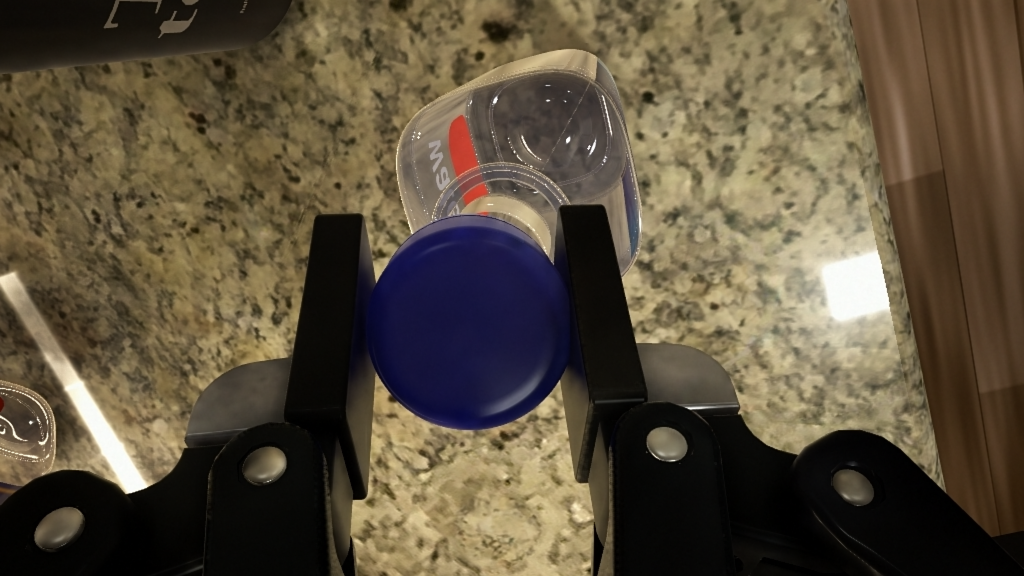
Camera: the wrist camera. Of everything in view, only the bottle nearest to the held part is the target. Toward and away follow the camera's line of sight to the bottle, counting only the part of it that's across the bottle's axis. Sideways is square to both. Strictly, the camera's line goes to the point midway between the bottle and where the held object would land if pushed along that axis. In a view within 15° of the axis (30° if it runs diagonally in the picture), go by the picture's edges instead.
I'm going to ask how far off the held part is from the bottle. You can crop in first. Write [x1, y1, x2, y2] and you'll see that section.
[330, 100, 690, 460]
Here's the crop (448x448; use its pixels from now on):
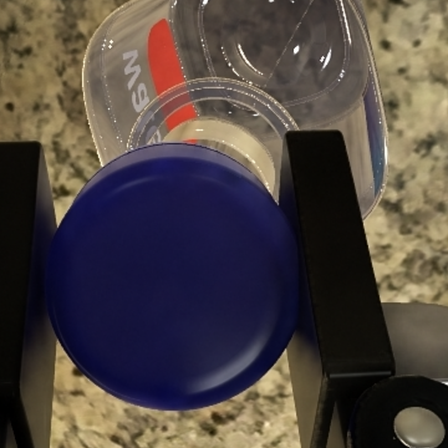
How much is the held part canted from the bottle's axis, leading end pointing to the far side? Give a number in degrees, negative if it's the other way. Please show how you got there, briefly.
Leading end at [175, 252]
20 mm back along its center line: [175, 285]
If it were straight, that would be at [145, 317]
The difference has a component of 38.6 px to the near side
At about 7.66 px/mm, that's 38.6 / 7.66 = 5.0 mm
Its back end leans asin(5.0 / 20) = 14° that way, so its leading end points to the far side
=> 14
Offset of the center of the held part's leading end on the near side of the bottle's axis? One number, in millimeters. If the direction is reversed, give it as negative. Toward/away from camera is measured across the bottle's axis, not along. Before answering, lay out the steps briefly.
Leading end at [175, 252], bottle at [200, 205]
Gap along the axis ≈ 20.8 mm
Pushed straight on, it lands at [197, 203]
Its miss has a component of 0.3 px to the near side
Scale that way ≈ 5.86 px/mm
Offset = 0.3 / 5.86 = 0.1 mm
=> 0.1
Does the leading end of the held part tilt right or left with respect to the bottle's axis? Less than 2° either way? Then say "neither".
left
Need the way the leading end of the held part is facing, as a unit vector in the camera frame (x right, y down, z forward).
[-0.06, -0.17, 0.98]
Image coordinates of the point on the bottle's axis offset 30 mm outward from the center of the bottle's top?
[167, 282]
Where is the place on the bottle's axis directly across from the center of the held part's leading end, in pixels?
[179, 254]
